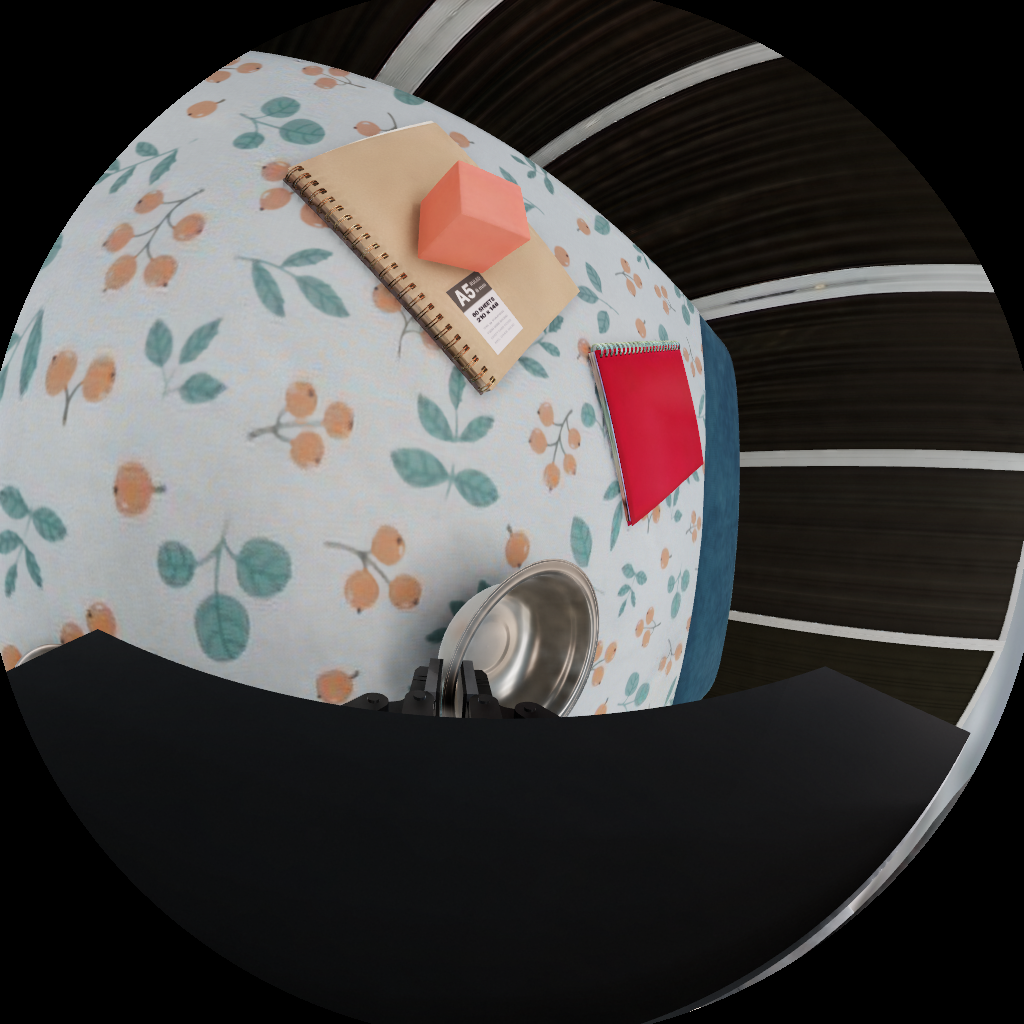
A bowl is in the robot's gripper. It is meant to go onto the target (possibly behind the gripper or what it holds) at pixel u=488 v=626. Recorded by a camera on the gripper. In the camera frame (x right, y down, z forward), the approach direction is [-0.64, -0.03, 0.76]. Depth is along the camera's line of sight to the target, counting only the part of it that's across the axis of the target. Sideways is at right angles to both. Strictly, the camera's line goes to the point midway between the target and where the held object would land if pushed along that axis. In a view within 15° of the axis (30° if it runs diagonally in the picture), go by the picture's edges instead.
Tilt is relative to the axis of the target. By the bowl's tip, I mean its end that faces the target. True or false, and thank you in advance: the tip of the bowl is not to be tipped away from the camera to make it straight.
False
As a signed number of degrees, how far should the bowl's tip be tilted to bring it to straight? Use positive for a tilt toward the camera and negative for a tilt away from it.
-6°
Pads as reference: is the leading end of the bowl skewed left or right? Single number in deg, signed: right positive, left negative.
-36
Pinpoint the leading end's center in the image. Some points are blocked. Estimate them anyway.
(485, 645)
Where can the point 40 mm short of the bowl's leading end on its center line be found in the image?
(530, 667)
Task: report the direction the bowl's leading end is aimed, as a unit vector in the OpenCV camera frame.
[-0.71, -0.08, 0.70]
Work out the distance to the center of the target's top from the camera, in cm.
24.9 cm
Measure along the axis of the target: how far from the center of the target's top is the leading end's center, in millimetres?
6 mm
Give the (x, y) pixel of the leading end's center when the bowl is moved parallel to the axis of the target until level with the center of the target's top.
(479, 642)
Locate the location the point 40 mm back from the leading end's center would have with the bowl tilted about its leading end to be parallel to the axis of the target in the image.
(526, 666)
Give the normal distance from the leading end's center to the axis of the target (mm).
13 mm
